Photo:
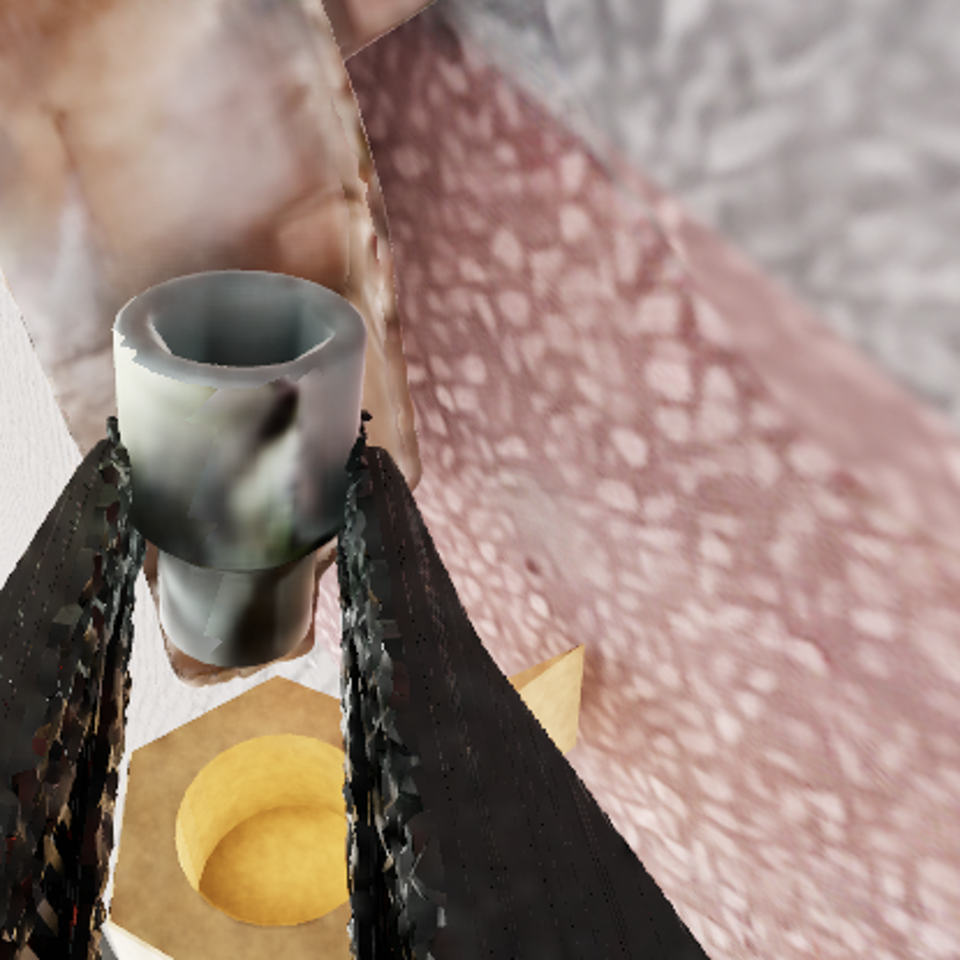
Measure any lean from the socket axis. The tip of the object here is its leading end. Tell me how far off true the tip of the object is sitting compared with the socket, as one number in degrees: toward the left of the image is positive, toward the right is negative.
9°
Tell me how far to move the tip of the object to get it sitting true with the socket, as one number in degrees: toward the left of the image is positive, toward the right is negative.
-9°
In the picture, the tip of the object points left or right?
left
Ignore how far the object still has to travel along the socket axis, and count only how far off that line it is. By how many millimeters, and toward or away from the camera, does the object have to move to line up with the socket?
2 mm toward the camera.
